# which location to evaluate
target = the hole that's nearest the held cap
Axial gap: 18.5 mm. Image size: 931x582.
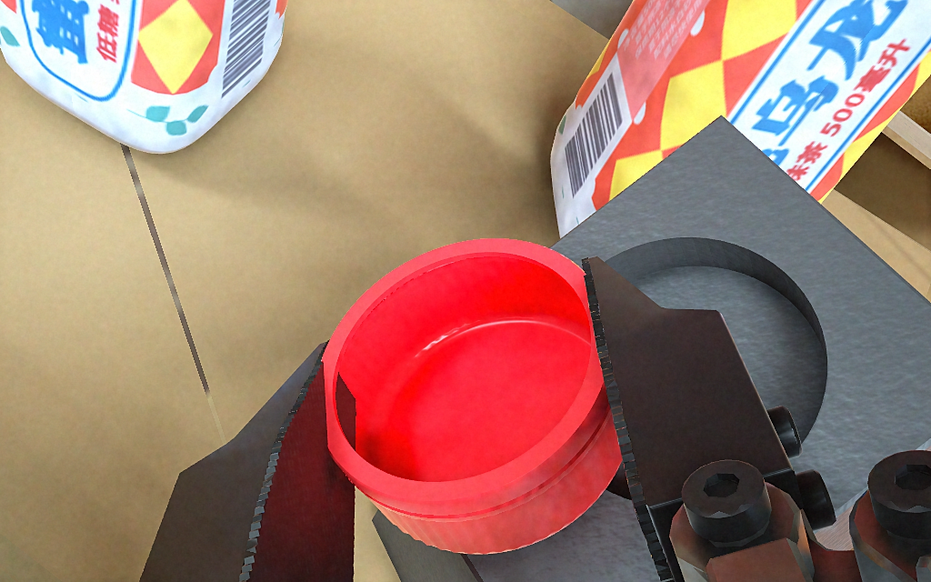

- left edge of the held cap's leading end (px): (371, 441)
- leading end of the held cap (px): (498, 427)
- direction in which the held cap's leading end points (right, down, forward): [0.31, 0.60, 0.74]
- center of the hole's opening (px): (675, 364)
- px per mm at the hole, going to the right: 6.6
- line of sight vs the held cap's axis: 35 deg
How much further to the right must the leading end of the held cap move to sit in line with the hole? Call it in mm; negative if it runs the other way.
22.9
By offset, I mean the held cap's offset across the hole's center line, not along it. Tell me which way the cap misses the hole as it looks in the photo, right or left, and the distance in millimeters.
Left, 22.9 millimeters
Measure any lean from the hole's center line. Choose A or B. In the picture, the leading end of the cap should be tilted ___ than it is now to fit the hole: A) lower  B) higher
B
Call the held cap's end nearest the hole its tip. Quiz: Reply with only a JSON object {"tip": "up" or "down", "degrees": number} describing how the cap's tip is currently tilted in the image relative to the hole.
{"tip": "down", "degrees": 12}
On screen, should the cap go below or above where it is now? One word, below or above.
above
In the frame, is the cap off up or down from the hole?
down
